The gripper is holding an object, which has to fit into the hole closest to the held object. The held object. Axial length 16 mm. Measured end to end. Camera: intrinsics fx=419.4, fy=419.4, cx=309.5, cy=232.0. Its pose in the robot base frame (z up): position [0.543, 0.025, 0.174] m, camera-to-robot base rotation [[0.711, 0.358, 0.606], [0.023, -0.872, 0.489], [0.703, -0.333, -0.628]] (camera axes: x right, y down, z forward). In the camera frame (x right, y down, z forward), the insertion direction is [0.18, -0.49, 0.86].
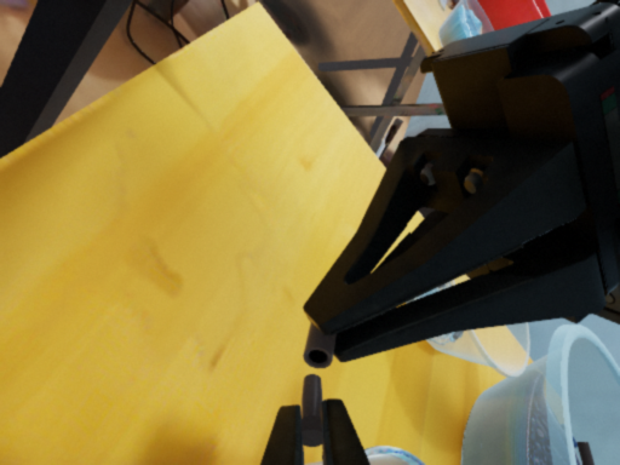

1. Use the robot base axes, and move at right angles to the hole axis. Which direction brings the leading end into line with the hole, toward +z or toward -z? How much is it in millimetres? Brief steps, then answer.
Move to the right ≈ 0.2 mm, along [0.72, -0.20, 0.67]
Move further from the camera ≈ 4.6 mm, along [0.51, -0.49, -0.70]
z: 0.2 × 0.67 + 4.6 × -0.7 = -3.1 mm
So: -z, 3.1 mm

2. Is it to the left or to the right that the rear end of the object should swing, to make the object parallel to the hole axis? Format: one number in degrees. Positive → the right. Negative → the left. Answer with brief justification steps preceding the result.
Leading end at (312, 380)
10 mm back along its center line: (312, 414)
If it were straight, that would be at (305, 413)
The difference has a component of 7.0 px to the right
At about 4.25 px/mm, that's 7.0 / 4.25 = 1.6 mm
Its rear end leans asin(1.6 / 10) = 9° that way, so its leading end points to the left
So: -9

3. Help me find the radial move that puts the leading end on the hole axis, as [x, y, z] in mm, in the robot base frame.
[2.5, -2.3, -3.1]

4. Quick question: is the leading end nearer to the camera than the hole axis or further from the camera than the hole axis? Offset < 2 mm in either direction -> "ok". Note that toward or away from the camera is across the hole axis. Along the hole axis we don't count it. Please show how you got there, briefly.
Leading end at (312, 380), hole at (317, 358)
Gap along the axis ≈ 12.0 mm
Pushed straight in, it lands at (319, 346)
Its miss has a component of 11.7 px nearer to the camera
Scale that way ≈ 2.53 px/mm
Offset = 11.7 / 2.53 = 4.6 mm
So: nearer

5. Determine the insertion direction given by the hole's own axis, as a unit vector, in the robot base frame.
[0.47, 0.85, -0.25]
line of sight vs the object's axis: 51 degrees
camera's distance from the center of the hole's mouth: 12.6 cm
